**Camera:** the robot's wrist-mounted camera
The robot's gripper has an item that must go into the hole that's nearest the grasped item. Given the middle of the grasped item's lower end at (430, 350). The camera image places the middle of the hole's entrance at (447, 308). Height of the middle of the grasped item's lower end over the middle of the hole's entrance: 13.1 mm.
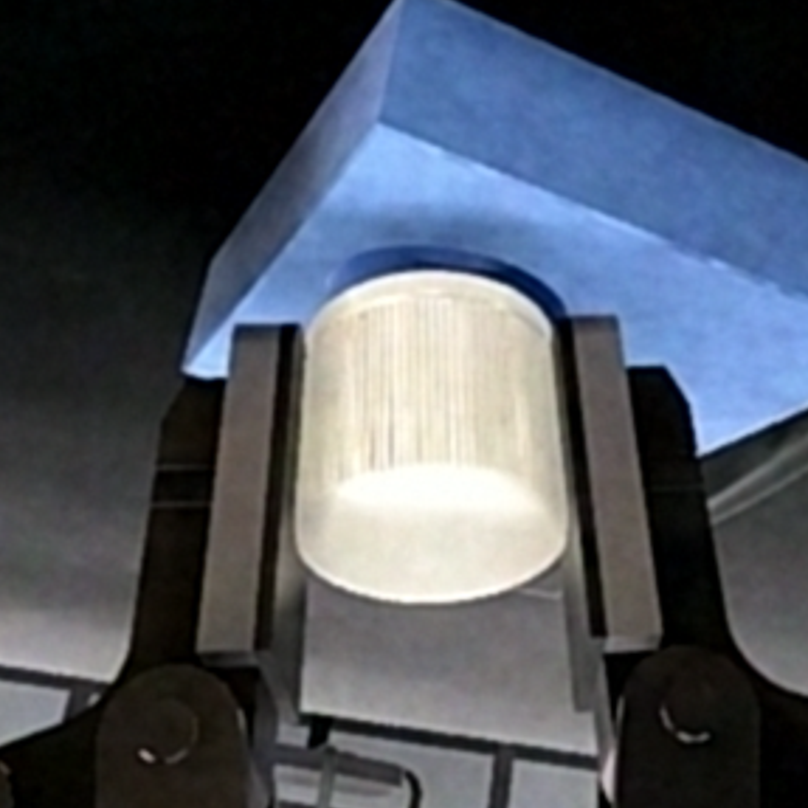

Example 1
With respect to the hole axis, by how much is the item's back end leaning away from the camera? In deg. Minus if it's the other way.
-12.4
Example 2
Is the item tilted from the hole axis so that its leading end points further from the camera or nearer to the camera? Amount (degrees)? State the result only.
12.4 degrees further
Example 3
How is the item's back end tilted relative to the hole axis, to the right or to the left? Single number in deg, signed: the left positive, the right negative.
-8.8
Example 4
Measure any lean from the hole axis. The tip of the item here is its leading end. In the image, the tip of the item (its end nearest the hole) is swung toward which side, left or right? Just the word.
left
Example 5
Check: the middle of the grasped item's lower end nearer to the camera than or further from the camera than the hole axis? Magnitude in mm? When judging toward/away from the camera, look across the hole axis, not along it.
14.6 mm nearer
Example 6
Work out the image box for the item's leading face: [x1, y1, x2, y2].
[304, 270, 553, 419]
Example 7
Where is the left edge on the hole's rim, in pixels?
(326, 287)
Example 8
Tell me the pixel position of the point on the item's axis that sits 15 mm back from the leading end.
(432, 460)
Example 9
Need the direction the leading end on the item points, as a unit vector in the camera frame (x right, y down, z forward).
[-0.06, -0.78, 0.63]
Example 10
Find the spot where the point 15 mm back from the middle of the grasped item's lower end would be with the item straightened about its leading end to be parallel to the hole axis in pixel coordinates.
(408, 471)
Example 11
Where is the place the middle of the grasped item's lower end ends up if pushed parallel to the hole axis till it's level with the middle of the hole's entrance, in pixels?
(446, 253)
